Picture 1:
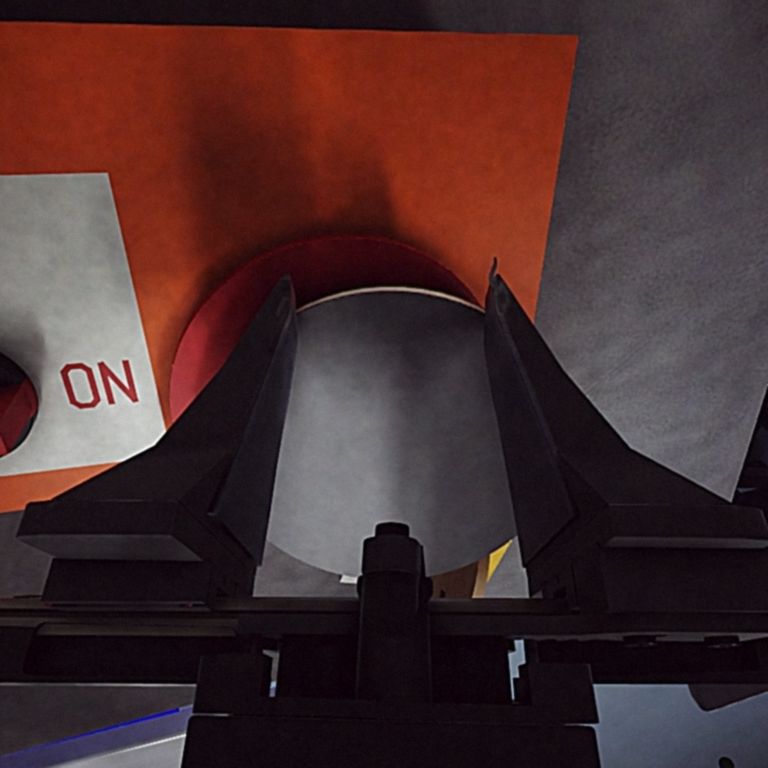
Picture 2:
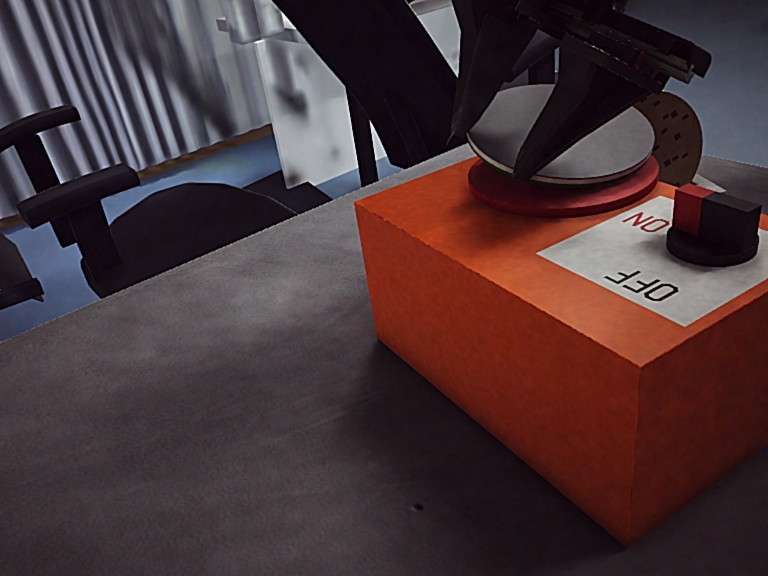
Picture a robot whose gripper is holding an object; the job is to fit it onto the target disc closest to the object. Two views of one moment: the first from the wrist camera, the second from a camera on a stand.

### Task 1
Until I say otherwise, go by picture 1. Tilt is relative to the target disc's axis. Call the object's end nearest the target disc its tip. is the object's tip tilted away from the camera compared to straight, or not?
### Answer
yes
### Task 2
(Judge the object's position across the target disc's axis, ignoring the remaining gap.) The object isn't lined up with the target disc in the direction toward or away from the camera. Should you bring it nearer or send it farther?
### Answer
Nearer
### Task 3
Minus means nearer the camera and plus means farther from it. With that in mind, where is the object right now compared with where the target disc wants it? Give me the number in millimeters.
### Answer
+13 mm
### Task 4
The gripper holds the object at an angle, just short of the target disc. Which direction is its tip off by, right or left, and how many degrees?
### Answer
Right, 13 degrees
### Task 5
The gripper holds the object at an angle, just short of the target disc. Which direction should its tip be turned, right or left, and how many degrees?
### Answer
Left, 13 degrees
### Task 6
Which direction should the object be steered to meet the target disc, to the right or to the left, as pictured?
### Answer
It should be steered to the left.
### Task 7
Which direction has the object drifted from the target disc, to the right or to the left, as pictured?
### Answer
It has drifted to the right.
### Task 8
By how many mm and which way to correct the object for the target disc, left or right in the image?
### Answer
9 mm left
